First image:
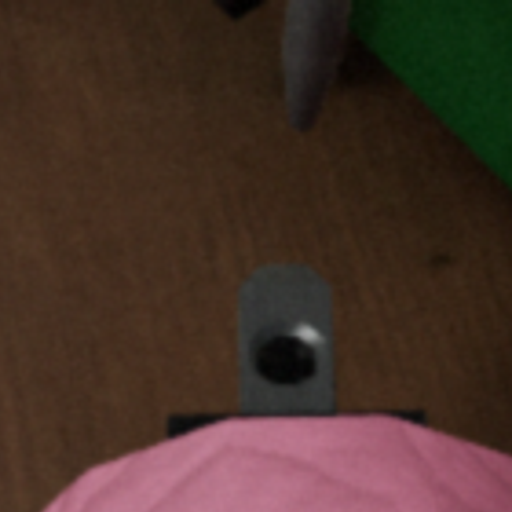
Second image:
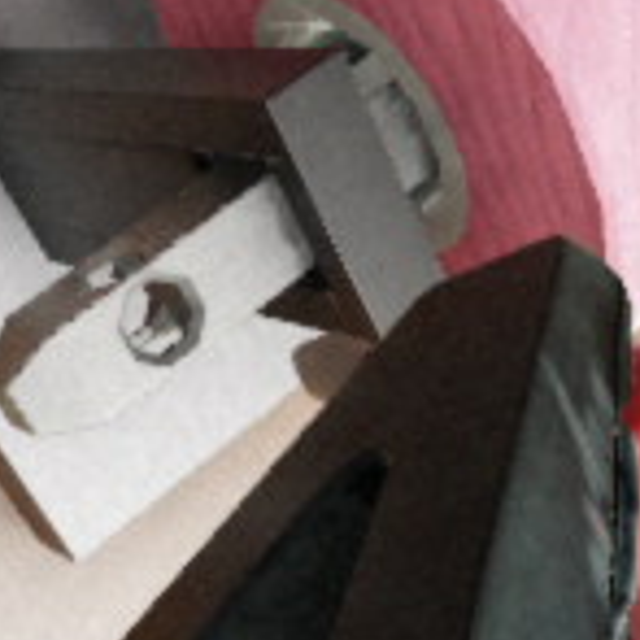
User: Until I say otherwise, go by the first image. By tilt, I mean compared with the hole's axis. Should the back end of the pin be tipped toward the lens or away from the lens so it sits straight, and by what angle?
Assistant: Toward the lens, 10°
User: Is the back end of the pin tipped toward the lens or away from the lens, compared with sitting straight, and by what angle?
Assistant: Away from the lens, 10°
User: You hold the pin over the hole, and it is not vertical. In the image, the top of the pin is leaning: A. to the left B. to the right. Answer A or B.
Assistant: B
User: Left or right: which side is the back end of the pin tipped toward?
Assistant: Right
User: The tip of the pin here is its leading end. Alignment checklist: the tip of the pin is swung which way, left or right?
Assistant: left
